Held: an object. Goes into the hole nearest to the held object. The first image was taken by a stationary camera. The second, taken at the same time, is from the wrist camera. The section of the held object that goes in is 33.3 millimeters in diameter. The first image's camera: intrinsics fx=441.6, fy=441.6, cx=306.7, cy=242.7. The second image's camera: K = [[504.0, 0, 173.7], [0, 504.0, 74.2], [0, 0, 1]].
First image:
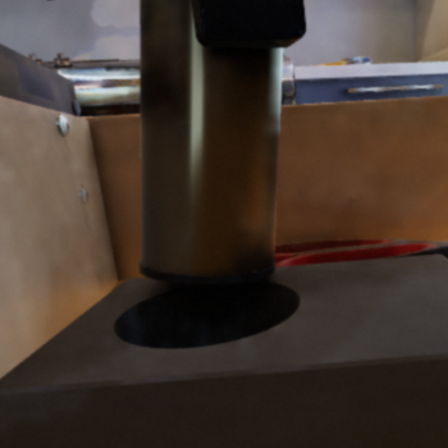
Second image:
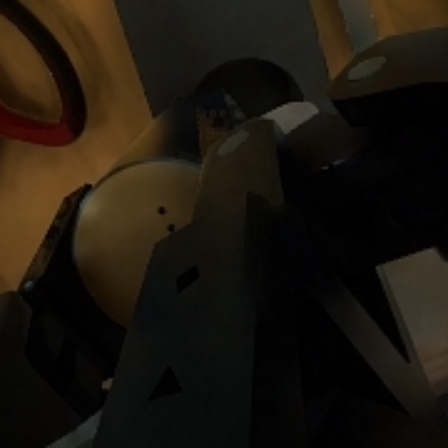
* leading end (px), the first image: (209, 268)
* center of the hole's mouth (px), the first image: (210, 307)
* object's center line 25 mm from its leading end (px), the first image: (210, 168)
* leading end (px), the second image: (200, 142)
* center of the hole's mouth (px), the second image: (247, 115)
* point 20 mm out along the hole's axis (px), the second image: (255, 134)
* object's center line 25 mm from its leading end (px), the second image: (194, 163)
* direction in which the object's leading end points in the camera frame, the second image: [0.12, -0.09, 0.99]
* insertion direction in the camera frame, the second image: [0.02, -0.19, 0.98]
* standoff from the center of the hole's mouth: 0.42 cm
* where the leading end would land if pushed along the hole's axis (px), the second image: (200, 138)
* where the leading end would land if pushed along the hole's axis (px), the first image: (211, 284)

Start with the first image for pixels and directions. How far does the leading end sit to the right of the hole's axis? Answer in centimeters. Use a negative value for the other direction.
0.08

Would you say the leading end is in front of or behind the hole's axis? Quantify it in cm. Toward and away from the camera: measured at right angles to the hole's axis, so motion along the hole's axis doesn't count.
1.74 cm behind

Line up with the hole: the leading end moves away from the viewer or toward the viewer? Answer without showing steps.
toward

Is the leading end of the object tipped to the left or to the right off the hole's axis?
left
